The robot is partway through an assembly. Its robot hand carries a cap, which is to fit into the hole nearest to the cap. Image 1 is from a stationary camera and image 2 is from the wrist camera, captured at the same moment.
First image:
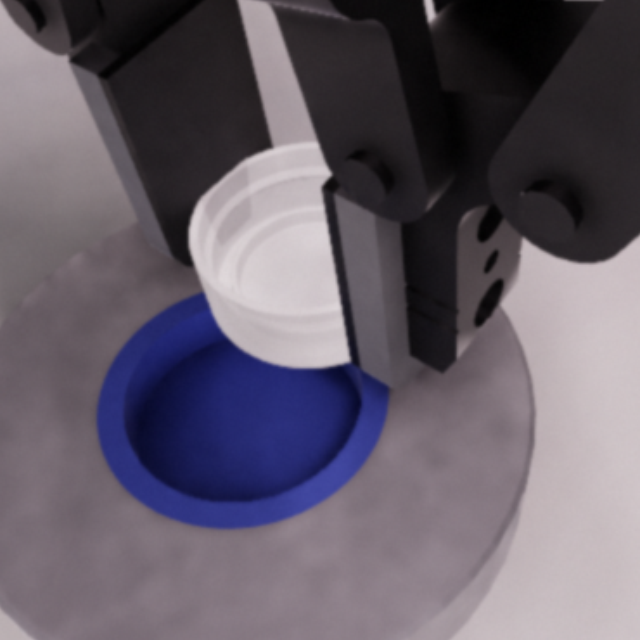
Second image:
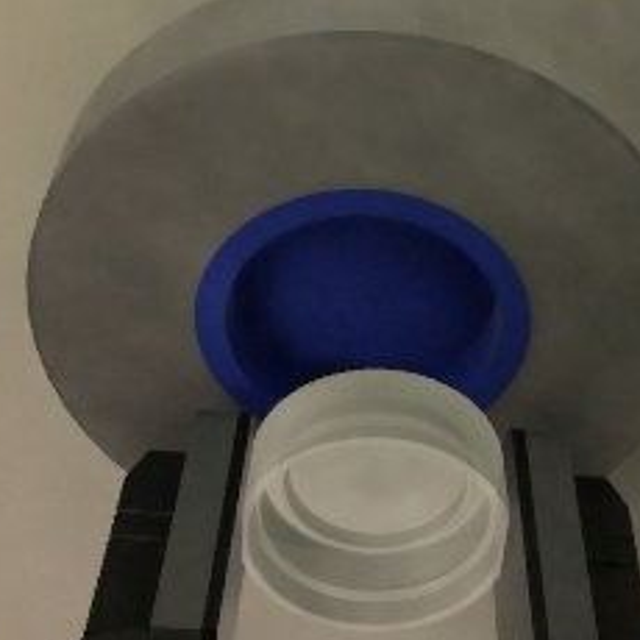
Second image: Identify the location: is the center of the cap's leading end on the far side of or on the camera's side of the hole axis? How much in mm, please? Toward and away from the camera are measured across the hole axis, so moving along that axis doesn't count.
Far side, 20 mm
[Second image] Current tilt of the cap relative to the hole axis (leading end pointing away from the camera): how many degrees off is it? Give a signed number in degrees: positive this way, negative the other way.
1
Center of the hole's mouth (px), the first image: (243, 393)
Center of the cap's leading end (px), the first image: (316, 283)
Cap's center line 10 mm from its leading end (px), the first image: (309, 236)
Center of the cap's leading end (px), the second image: (376, 462)
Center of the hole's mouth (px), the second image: (362, 327)
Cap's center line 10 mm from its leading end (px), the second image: (375, 521)
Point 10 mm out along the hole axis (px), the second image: (359, 384)
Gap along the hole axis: 2 mm
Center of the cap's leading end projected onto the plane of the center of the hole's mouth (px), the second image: (377, 451)
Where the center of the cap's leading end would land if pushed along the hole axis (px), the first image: (317, 291)
